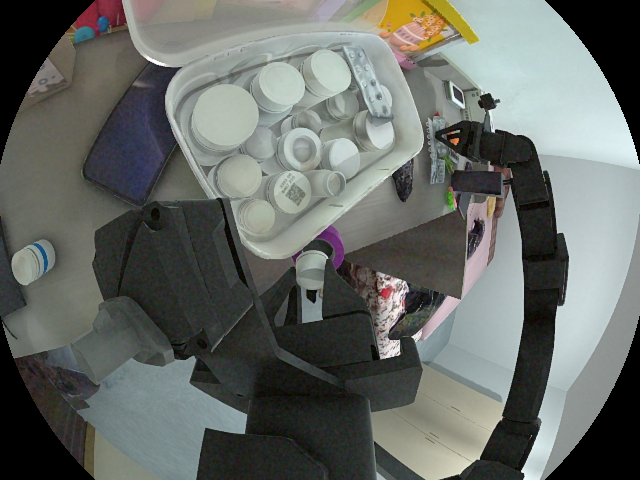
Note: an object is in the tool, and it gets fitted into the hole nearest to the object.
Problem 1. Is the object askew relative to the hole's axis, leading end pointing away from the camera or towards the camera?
towards
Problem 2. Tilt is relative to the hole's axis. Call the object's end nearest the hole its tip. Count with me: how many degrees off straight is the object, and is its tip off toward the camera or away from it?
17 degrees, toward the camera.
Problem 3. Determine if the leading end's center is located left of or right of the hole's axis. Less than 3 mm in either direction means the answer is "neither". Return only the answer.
left
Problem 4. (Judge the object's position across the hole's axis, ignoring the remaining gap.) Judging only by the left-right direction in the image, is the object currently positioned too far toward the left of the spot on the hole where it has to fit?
Yes
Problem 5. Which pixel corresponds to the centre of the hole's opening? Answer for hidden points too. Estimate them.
(318, 254)
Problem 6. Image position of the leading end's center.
(312, 262)
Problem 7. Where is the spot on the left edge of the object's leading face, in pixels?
(295, 262)
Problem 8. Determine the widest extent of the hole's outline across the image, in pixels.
32 px
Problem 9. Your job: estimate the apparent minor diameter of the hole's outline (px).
28 px
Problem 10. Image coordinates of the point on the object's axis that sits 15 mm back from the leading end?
(313, 276)
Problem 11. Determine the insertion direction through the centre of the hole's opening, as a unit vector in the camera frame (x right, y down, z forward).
[-0.01, -0.40, 0.92]
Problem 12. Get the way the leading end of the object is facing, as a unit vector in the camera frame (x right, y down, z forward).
[-0.07, -0.65, 0.76]
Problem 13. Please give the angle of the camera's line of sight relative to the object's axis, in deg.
46 degrees
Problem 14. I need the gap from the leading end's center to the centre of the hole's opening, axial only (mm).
16.0 mm
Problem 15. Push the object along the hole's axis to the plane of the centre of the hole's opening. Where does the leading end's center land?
(312, 253)
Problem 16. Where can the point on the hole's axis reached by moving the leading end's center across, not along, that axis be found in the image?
(318, 263)
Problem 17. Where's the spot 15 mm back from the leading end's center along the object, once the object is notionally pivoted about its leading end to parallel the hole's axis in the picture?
(312, 272)
